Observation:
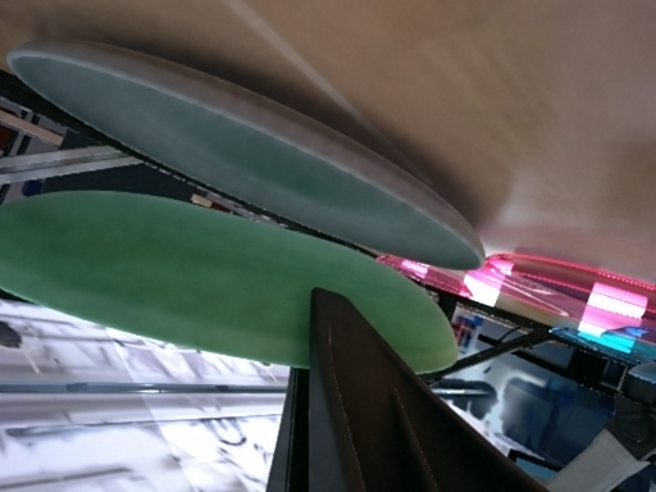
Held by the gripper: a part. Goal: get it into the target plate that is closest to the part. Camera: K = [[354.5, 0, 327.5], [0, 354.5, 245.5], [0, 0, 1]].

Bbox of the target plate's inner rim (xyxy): [17, 58, 479, 269]
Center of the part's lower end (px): (261, 224)
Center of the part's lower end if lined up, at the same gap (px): (259, 223)

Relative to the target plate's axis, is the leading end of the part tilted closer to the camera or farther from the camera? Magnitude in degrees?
0.9° closer

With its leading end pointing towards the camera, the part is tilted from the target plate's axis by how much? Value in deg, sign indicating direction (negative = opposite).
0.9
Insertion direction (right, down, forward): [0.37, -0.93, 0.05]
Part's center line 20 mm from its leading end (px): (253, 255)
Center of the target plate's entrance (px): (271, 195)
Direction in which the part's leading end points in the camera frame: [0.26, -0.97, 0.01]
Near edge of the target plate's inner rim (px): (290, 145)

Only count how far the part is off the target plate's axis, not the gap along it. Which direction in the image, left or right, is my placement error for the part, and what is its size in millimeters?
Right, 1.2 mm

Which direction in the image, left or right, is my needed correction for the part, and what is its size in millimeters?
Left, 1.2 mm
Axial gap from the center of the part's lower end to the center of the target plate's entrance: 19.6 mm

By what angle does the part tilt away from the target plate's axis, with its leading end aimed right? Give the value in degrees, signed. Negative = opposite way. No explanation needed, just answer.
-6.9

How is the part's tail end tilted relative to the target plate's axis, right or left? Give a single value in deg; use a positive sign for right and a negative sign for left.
6.9
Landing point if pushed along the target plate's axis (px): (273, 195)

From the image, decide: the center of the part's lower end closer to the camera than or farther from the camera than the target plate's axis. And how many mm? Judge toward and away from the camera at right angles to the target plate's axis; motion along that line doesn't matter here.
Unclear from this view: somewhere between 13.0 mm closer and 16.0 mm farther. A closer look or another angle would help.
